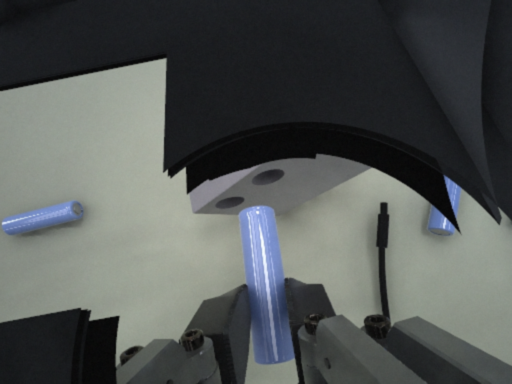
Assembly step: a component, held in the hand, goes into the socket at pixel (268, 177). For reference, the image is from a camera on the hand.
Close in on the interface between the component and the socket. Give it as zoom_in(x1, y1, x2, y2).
zoom_in(70, 100, 320, 350)
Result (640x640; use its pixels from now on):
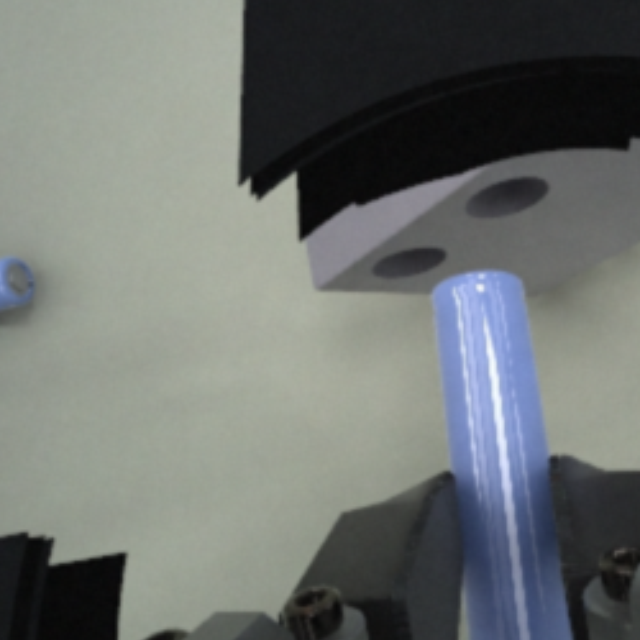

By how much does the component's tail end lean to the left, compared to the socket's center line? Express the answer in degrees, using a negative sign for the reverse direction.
7

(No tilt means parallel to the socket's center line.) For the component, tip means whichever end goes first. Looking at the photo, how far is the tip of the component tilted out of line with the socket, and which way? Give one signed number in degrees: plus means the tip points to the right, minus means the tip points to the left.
7°
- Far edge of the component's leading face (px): [481, 298]
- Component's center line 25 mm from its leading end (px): [493, 413]
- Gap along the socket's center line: 21 mm

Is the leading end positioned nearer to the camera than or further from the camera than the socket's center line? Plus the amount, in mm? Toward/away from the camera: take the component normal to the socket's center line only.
12 mm nearer

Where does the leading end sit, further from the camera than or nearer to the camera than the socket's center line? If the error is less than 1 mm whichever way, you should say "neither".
Nearer
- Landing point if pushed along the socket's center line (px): [451, 190]
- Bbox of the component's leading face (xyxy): [430, 268, 521, 300]

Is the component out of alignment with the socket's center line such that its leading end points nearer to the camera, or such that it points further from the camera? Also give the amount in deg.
2 deg further

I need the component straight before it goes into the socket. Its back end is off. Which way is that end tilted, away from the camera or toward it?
Toward the camera.
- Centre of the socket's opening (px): [507, 198]
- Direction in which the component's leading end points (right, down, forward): [-0.13, -0.91, 0.39]
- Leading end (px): [476, 285]
